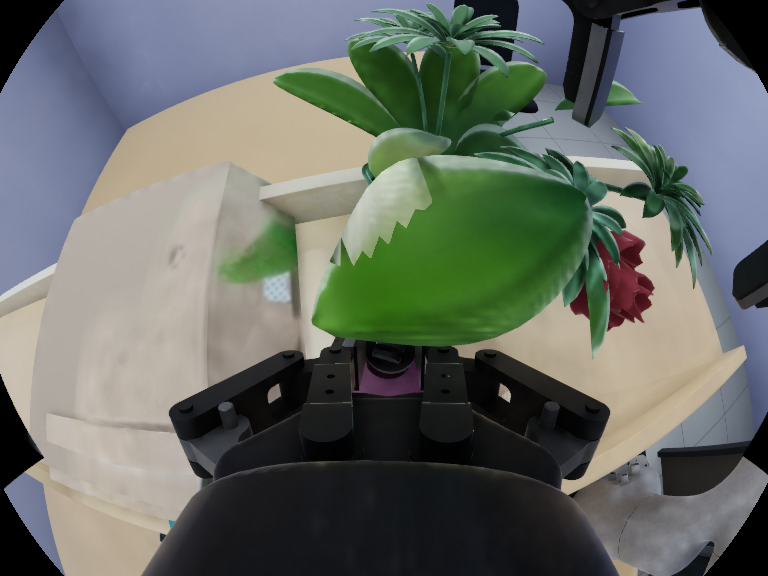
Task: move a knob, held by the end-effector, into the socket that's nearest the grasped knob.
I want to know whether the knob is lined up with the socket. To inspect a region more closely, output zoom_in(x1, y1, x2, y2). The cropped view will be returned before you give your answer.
zoom_in(340, 290, 450, 400)
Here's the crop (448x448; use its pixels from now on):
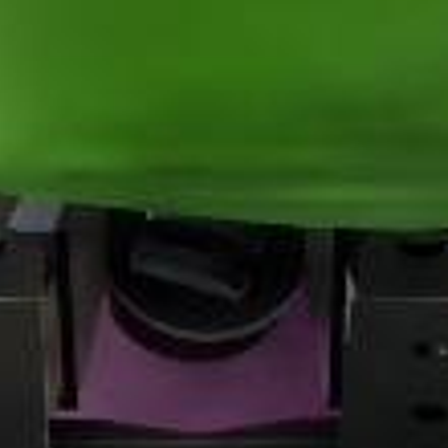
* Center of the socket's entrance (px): [195, 277]
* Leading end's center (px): [205, 252]
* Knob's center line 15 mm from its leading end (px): [204, 226]
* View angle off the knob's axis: 13°
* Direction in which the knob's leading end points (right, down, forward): [0.03, 0.43, 0.90]
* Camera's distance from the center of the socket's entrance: 19.3 cm
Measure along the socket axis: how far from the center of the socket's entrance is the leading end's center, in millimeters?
Unclear when looking along the axis: probably 5 to 25 mm. A side view would settle it.
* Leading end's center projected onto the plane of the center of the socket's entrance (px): [206, 280]
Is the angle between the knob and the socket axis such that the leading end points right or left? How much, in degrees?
0°
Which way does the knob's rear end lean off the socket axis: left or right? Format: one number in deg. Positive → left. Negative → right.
0
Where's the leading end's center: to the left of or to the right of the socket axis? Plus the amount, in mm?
Right, 2 mm
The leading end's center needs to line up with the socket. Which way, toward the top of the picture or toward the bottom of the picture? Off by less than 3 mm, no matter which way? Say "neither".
neither
